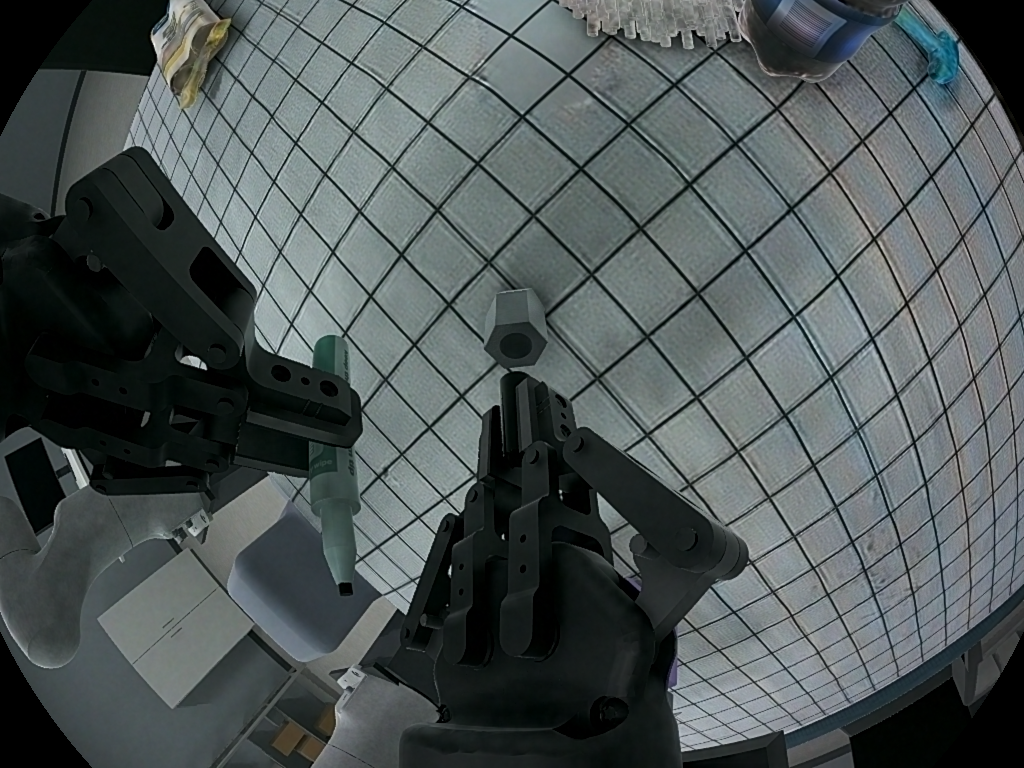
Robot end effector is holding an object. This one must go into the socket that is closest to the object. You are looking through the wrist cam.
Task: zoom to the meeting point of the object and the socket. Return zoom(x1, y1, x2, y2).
zoom(460, 290, 650, 480)
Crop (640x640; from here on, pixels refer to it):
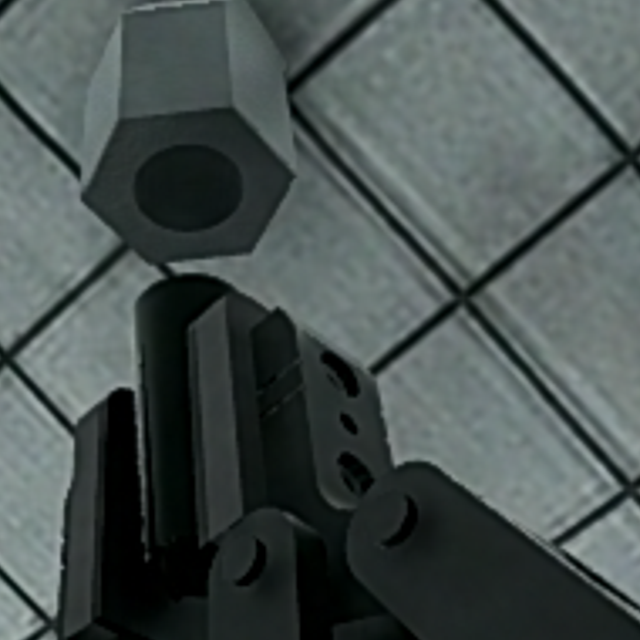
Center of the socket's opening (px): [188, 189]
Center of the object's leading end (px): [189, 314]
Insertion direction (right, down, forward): [-0.01, -0.69, 0.73]
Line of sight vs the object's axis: 44 degrees
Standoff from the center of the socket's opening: 24.8 mm
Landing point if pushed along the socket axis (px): [185, 201]
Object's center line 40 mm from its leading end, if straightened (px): [196, 553]

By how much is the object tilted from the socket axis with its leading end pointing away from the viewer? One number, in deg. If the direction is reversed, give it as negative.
-1

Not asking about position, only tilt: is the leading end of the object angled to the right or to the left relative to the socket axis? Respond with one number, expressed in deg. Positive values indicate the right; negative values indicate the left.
-1

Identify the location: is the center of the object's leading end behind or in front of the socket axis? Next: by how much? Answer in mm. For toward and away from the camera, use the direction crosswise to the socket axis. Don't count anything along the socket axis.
Behind, 2.3 mm
